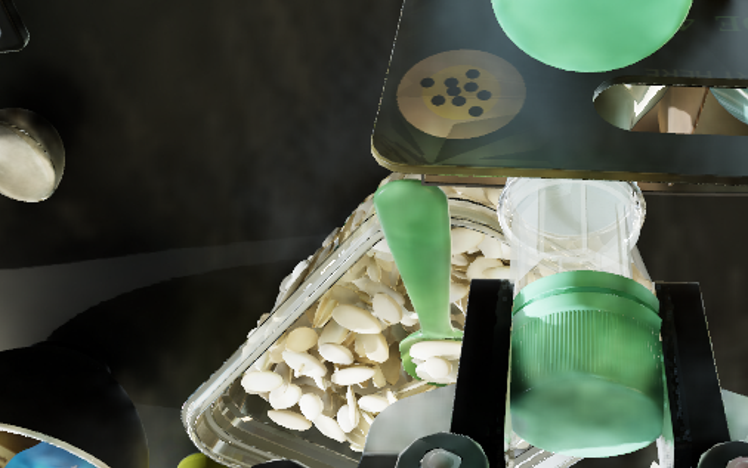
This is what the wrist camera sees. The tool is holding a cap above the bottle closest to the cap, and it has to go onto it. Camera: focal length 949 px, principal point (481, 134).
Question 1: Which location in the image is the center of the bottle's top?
(571, 290)
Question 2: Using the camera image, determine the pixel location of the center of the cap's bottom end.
(585, 314)
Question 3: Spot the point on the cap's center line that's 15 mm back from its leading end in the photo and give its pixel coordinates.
(586, 398)
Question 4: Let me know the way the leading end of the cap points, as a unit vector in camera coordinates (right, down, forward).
[0.06, -0.71, 0.70]
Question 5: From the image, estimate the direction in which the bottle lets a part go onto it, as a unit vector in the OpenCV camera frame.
[0.06, -0.65, 0.75]
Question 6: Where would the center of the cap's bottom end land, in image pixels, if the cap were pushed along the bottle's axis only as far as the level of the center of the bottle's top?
(584, 299)
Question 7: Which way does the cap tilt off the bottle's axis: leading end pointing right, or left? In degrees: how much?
0°
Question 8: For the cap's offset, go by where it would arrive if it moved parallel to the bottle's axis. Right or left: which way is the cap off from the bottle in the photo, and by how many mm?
Right, 2.1 mm
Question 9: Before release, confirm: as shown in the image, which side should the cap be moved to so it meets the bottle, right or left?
Left
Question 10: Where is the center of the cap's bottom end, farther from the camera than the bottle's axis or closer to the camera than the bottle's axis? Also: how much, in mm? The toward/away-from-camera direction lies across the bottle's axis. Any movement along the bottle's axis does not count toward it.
farther, 2.4 mm
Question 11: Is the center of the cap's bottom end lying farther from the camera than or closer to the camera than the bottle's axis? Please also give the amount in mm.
farther, 2.4 mm
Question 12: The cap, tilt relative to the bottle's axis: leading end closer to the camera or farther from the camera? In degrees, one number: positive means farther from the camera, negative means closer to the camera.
-5
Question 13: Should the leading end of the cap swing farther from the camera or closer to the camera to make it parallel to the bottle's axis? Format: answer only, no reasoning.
farther
